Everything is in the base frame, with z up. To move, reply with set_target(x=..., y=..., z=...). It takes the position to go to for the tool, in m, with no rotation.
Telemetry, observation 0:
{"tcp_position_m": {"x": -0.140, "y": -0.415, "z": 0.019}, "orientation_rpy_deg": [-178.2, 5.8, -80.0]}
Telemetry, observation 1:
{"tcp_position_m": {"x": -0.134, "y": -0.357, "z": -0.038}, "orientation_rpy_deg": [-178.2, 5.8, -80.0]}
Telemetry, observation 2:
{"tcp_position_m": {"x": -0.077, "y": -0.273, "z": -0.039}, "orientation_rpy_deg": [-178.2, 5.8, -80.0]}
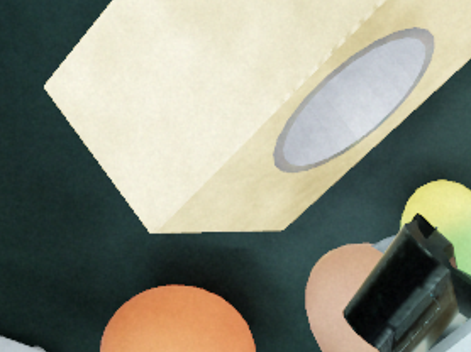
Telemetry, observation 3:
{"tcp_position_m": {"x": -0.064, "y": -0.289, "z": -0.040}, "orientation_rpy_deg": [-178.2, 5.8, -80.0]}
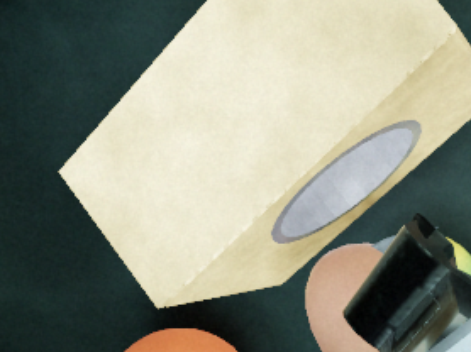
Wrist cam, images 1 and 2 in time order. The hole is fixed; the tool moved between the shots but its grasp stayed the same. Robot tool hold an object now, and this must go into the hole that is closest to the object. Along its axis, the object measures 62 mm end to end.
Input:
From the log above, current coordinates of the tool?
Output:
{"x": -0.064, "y": -0.289, "z": -0.040}

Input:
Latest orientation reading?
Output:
[-178.2, 5.8, -80.0]

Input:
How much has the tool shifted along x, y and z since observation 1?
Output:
{"x": 0.070, "y": 0.068, "z": -0.002}
